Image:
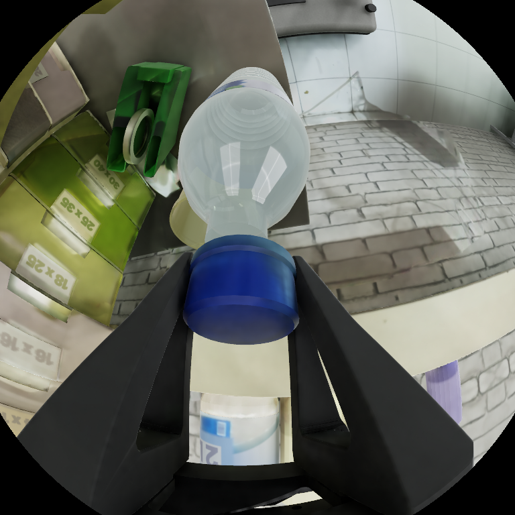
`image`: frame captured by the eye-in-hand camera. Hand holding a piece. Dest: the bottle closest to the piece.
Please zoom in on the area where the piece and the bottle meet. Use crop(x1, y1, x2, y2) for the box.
crop(130, 150, 340, 360)
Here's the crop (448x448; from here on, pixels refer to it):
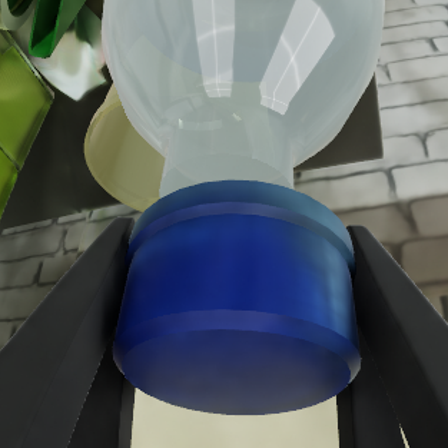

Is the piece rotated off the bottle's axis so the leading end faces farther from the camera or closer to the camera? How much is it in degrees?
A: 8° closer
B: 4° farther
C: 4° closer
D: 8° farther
D

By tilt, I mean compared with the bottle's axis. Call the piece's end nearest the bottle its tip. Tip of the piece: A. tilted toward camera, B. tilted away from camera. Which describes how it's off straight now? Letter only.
B

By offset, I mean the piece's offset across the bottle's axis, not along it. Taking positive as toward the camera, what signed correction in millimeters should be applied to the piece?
-6.9 mm

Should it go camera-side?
No.

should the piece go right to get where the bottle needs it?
no

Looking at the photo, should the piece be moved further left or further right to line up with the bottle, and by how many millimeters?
Further left, 3.1 mm
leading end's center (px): [240, 263]
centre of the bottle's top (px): [226, 200]
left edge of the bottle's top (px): [158, 196]
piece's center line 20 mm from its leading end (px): [235, 382]
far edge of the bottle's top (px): [225, 236]
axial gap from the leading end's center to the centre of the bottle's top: 17.4 mm
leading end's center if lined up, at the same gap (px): [220, 281]
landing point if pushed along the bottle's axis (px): [244, 178]
